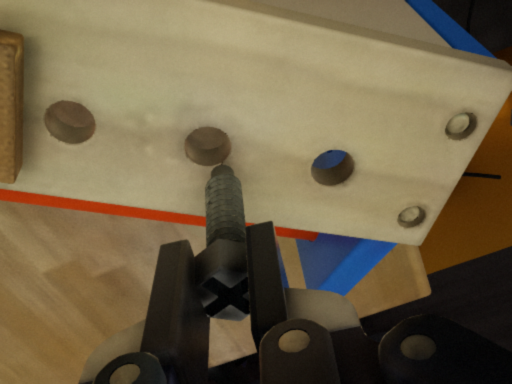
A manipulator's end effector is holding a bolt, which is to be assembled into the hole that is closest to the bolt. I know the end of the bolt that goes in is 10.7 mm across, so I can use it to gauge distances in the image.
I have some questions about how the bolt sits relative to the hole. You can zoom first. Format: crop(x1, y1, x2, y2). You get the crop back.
crop(100, 80, 310, 290)
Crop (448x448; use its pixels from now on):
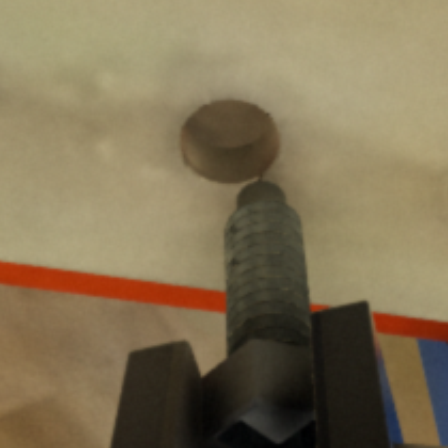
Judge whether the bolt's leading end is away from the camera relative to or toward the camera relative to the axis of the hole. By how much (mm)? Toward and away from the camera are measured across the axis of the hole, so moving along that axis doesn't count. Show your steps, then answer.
Leading end at (261, 199), hole at (230, 144)
Gap along the axis ≈ 0.4 mm
Pushed straight in, it lands at (261, 198)
Its miss has a component of 55.7 px away from the camera
Scale that way ≈ 5.78 px/mm
Offset = 55.7 / 5.78 = 9.6 mm
Final answer: away, 9.6 mm
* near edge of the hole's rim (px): (227, 100)
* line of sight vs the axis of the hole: 32°
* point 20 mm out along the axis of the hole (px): (234, 228)
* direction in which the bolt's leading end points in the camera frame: [-0.09, -0.59, 0.80]
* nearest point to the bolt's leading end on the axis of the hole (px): (230, 145)
